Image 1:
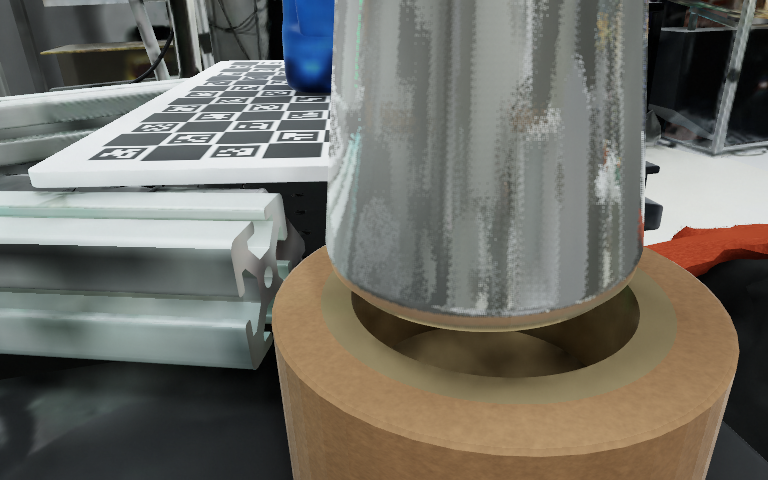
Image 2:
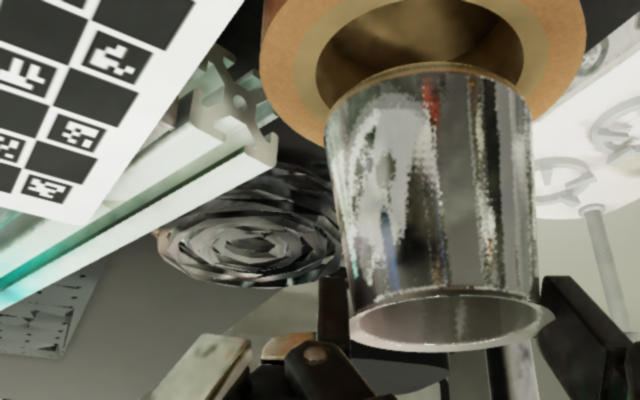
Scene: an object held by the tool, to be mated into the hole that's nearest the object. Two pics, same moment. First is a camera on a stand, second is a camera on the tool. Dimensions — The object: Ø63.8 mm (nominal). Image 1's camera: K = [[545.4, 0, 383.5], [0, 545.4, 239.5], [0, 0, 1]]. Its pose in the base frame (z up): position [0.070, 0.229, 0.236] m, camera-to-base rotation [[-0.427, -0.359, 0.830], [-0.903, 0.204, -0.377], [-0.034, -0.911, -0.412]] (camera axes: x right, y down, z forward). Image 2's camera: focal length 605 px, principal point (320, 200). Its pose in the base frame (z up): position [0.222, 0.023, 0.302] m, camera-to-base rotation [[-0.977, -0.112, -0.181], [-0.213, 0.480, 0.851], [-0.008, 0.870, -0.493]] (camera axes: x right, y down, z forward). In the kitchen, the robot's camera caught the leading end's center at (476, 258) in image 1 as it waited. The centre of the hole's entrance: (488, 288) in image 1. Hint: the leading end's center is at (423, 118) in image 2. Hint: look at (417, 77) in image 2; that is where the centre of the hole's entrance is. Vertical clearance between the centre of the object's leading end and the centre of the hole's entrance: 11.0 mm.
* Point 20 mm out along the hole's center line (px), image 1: (492, 208)
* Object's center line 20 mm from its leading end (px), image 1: (477, 169)
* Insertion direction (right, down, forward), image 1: [0.03, 0.91, 0.41]
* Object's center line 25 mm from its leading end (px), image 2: (429, 187)
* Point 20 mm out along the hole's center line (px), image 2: (422, 128)
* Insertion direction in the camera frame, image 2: [0.01, -0.87, 0.49]
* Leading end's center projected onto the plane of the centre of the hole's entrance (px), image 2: (420, 91)
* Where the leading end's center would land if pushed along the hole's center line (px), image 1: (474, 302)
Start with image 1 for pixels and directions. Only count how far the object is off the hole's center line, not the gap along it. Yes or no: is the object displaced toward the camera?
Yes
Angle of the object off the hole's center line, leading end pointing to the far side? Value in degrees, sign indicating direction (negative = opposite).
+1
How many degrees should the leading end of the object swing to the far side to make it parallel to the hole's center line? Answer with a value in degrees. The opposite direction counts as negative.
-1
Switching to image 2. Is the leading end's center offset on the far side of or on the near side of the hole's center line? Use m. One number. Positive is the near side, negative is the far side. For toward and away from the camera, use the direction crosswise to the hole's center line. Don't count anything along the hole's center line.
-0.007
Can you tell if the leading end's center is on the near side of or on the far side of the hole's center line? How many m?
0.007 m to the far side
